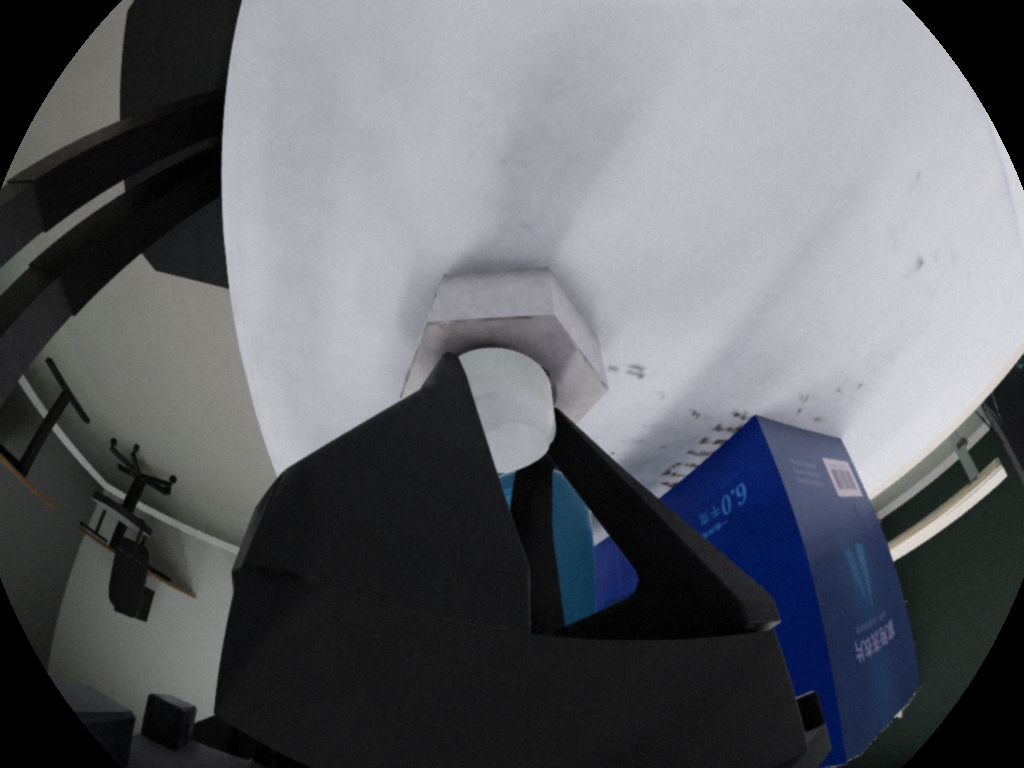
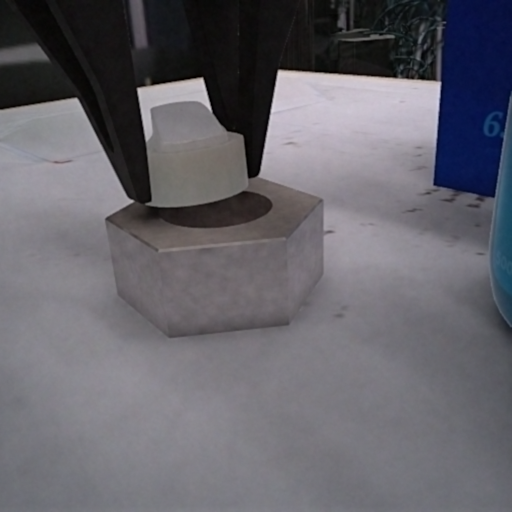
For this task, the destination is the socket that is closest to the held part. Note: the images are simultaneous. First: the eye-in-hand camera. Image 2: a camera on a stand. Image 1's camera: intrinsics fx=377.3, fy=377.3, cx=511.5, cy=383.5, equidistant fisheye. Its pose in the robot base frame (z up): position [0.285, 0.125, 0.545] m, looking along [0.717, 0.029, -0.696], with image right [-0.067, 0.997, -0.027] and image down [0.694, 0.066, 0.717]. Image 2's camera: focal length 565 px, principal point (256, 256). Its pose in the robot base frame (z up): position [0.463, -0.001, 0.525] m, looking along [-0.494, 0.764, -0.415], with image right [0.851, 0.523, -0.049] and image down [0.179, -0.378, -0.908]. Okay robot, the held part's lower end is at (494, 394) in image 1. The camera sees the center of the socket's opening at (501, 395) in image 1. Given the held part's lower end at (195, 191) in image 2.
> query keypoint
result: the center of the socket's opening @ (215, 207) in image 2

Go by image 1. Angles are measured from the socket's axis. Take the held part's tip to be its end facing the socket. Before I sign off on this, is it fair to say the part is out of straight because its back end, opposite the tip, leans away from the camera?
No
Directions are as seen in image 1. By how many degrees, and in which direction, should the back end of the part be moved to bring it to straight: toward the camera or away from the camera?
5.1°, away from the camera
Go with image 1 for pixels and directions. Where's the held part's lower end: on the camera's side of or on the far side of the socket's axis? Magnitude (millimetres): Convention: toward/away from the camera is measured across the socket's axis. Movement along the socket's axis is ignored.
5.7 mm to the camera's side
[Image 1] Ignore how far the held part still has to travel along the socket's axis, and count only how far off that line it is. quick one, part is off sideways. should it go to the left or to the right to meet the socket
to the right
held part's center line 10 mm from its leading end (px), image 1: (492, 420)
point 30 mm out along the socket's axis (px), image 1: (495, 484)
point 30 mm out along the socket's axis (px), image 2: (207, 103)
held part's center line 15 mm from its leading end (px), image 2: (186, 139)
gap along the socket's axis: 4.8 mm
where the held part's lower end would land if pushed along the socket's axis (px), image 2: (196, 206)
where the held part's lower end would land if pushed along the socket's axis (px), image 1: (495, 381)
